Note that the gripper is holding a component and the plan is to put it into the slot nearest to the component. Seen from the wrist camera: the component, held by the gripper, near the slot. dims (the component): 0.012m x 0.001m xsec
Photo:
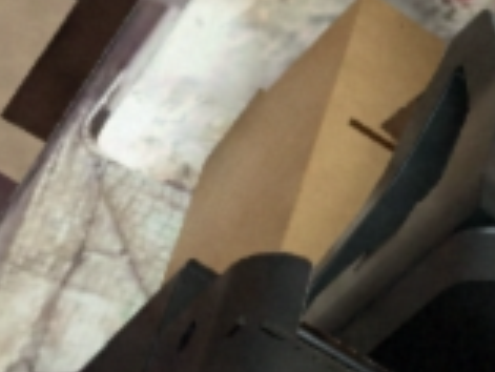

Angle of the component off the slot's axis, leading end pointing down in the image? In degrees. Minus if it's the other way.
0
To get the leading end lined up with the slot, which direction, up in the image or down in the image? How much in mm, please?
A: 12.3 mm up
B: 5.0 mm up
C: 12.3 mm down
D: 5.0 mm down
B
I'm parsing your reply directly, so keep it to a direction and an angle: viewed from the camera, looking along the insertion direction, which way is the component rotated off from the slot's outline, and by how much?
clockwise 9°
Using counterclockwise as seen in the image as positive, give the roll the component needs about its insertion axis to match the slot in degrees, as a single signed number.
9
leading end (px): [401, 143]
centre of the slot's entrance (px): [373, 136]
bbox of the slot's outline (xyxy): [348, 116, 398, 155]
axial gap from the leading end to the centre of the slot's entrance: 5.7 mm
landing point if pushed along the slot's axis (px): [386, 156]
